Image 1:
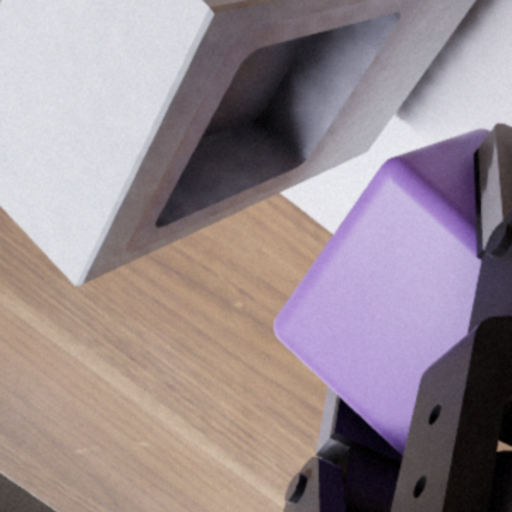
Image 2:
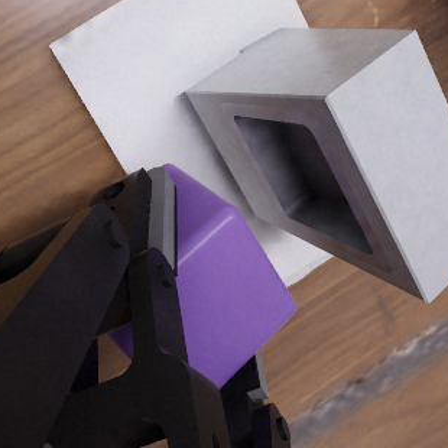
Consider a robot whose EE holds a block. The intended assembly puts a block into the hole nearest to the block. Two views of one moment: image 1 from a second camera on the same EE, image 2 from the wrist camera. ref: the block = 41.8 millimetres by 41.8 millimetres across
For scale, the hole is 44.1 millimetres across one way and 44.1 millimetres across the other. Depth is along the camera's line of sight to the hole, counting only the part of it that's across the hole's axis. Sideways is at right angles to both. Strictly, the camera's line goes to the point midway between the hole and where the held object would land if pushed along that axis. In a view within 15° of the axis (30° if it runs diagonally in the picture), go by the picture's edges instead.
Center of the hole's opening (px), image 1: (281, 118)
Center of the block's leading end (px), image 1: (378, 220)
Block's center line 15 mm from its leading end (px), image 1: (438, 274)
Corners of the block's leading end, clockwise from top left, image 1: (384, 152), (482, 121), (373, 267), (262, 329)
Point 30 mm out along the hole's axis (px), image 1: (393, 236)
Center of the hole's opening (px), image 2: (296, 179)
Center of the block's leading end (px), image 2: (231, 228)
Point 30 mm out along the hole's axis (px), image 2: (221, 238)
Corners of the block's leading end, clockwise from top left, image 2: (169, 158), (238, 205), (302, 308), (225, 244)
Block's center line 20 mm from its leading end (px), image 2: (179, 274)
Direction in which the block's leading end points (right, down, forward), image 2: [0.76, -0.59, 0.27]
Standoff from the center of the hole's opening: 25.8 mm
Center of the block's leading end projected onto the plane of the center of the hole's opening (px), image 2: (294, 177)
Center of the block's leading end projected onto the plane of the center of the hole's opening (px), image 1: (282, 119)
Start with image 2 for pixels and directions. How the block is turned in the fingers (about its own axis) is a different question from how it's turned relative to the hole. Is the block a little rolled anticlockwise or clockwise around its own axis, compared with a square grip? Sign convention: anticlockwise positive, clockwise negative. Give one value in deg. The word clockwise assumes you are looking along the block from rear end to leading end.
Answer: -1
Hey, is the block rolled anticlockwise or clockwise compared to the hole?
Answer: Clockwise
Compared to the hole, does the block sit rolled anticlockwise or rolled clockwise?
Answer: Clockwise
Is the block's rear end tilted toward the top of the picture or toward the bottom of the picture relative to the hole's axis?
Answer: Down
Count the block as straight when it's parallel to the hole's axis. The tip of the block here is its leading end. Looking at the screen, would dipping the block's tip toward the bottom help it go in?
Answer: Yes
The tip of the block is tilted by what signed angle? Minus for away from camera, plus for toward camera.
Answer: +3°
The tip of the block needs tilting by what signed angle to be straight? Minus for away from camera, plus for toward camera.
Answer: -3°
